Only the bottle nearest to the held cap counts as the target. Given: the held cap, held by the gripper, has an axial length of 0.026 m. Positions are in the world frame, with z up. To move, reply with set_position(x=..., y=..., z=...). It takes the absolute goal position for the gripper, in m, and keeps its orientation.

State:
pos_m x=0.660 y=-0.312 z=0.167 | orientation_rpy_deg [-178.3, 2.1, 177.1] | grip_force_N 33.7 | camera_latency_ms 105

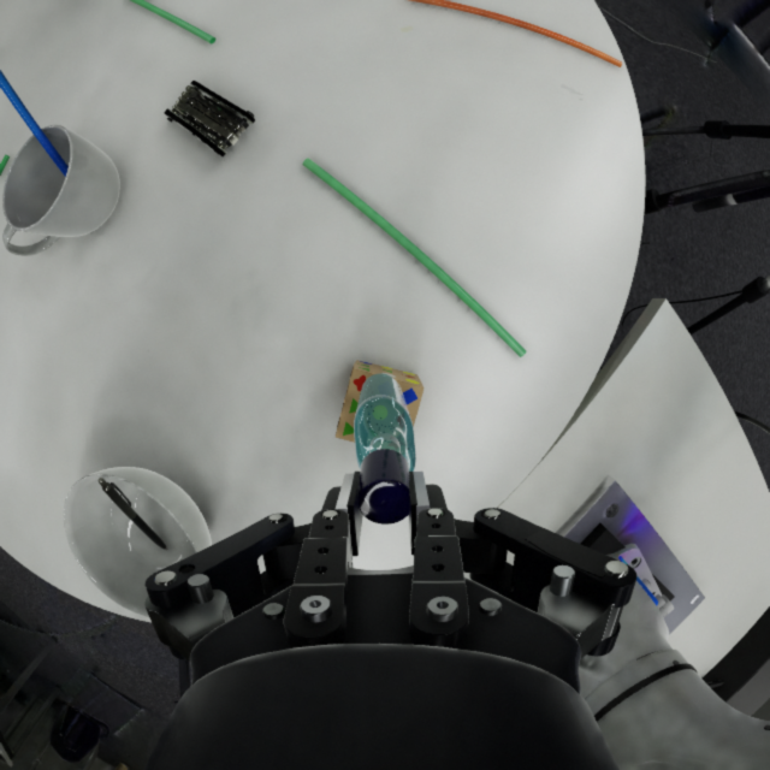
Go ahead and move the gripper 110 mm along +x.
set_position(x=0.770, y=-0.312, z=0.167)
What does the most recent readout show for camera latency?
105 ms
